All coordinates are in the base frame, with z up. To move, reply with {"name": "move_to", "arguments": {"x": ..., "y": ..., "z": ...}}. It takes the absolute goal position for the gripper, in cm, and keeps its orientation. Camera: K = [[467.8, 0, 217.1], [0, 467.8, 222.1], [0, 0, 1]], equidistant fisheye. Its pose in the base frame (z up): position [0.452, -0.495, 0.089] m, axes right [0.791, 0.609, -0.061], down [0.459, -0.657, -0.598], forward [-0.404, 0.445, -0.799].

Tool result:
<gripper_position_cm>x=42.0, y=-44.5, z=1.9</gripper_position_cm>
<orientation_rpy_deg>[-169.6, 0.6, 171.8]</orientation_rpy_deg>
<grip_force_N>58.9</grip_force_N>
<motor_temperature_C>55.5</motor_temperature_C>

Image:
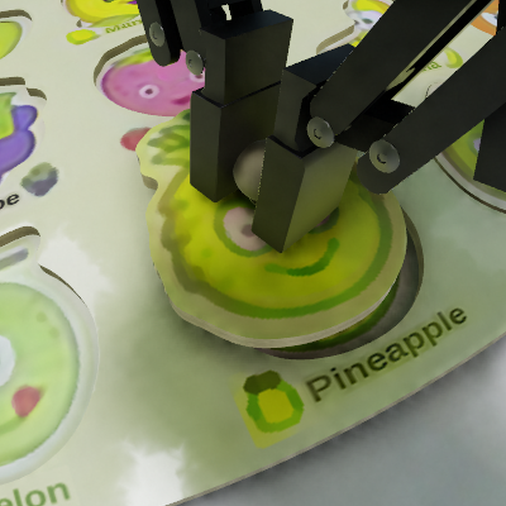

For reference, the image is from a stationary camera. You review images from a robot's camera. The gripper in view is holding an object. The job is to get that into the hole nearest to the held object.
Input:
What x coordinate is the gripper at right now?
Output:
42.0
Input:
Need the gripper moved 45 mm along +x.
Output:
{"name": "move_to", "arguments": {"x": 46.5, "y": -44.5, "z": 1.9}}
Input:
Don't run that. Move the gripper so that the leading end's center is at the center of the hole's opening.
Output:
{"name": "move_to", "arguments": {"x": 42.5, "y": -44.0, "z": 1.2}}
